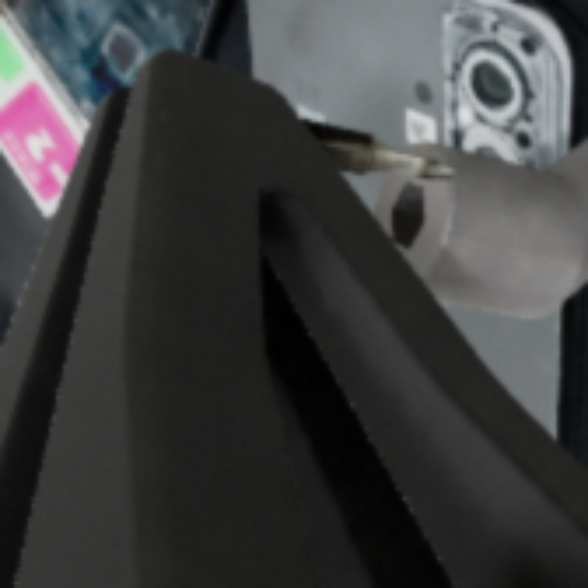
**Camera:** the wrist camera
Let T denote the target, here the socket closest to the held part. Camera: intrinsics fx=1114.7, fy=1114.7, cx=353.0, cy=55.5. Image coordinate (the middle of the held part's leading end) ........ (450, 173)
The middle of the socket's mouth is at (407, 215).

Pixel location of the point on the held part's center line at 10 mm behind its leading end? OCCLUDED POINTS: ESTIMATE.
(359, 152)
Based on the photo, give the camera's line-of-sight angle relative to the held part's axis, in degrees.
64
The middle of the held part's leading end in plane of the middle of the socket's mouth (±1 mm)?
yes
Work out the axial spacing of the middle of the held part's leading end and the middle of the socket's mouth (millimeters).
0.7
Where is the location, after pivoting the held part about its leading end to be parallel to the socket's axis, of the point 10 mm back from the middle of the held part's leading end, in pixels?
(362, 151)
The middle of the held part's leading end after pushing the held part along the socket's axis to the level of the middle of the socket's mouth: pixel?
(456, 174)
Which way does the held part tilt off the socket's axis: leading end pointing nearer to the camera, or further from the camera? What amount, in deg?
4° nearer
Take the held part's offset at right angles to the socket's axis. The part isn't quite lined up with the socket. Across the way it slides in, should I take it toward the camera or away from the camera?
away
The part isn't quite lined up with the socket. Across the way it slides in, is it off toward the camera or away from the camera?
toward
